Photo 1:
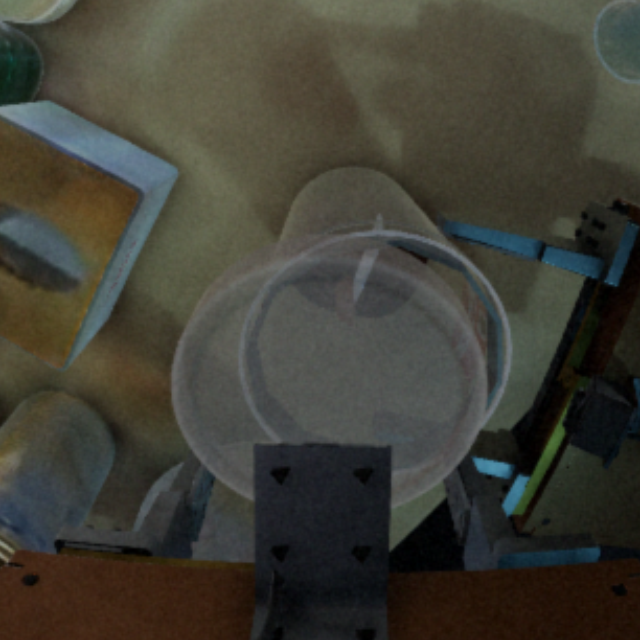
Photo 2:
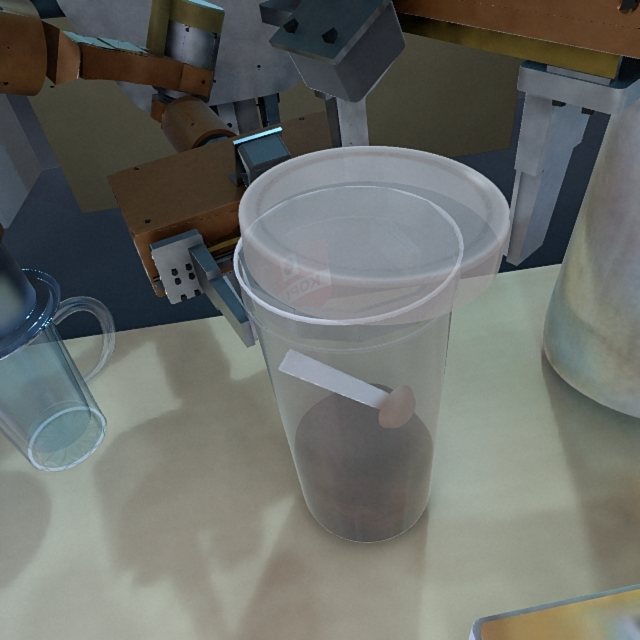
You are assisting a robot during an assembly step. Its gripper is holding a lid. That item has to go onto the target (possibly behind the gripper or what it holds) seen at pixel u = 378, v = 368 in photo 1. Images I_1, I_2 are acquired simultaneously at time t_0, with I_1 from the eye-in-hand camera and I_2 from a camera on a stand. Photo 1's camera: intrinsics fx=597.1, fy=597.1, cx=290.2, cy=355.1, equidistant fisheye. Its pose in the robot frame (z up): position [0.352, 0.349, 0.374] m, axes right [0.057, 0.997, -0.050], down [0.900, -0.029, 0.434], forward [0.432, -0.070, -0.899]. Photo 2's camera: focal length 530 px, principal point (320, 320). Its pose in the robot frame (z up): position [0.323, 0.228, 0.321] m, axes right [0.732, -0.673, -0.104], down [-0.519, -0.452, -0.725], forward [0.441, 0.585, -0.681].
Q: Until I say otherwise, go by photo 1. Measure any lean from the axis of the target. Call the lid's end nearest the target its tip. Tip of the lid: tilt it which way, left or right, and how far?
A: 2° to the left
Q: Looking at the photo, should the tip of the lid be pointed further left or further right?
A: It should be pointed further left.
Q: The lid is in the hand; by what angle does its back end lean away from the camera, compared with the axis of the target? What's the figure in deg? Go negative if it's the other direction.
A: 4
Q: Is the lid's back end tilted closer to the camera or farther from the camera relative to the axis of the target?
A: farther
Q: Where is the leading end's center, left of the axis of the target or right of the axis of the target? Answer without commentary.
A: left
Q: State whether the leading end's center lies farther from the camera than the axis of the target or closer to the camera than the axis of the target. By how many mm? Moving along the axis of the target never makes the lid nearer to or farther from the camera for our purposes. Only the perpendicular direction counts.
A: closer, 3.1 mm
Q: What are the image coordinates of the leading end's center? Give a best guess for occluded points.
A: (329, 376)
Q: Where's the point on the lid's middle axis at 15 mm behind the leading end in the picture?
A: (328, 403)
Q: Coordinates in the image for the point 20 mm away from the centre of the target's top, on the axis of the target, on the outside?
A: (383, 398)
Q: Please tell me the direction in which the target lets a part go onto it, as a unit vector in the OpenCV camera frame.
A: [0.05, -0.43, 0.90]
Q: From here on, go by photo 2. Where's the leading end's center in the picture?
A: (370, 240)
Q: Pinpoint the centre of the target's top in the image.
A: (345, 240)
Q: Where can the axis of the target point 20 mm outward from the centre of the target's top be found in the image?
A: (341, 198)
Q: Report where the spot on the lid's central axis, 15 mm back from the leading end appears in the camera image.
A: (372, 205)
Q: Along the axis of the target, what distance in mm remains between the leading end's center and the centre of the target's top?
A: 8.3 mm
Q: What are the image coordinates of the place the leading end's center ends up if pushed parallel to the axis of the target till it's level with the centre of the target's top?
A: (371, 257)
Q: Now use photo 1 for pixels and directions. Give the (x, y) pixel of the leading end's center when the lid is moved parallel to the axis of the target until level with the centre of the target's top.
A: (329, 365)
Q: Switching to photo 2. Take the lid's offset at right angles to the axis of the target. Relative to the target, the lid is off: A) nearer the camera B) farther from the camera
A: A
